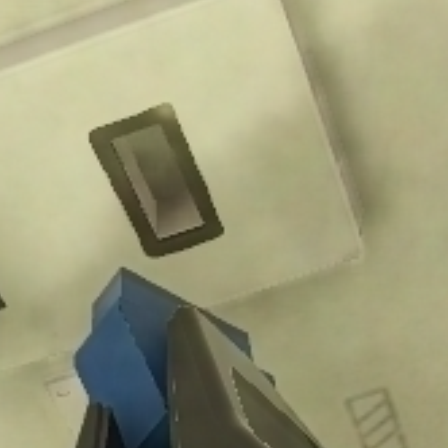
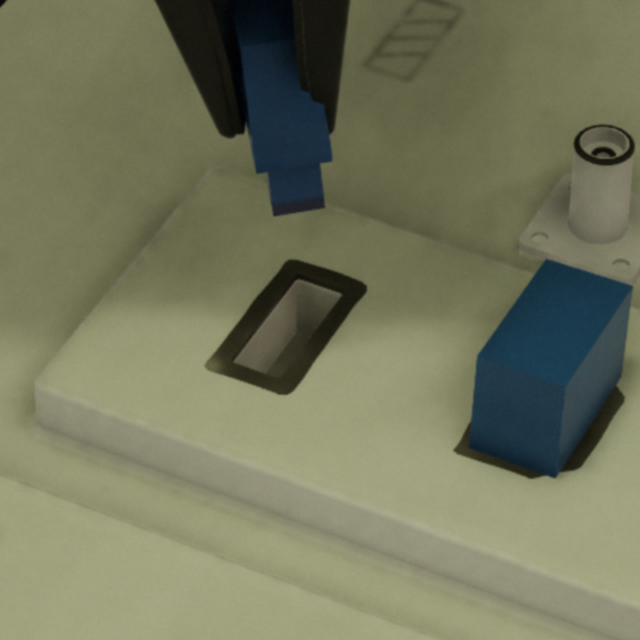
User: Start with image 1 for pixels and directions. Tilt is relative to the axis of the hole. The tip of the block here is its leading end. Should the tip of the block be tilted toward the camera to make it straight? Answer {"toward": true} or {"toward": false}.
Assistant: {"toward": true}
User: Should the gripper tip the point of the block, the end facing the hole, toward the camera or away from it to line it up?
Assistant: Toward the camera
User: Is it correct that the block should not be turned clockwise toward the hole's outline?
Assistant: No
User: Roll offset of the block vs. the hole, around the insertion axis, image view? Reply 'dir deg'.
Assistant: ccw 36
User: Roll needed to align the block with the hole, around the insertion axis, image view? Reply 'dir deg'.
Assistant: cw 36
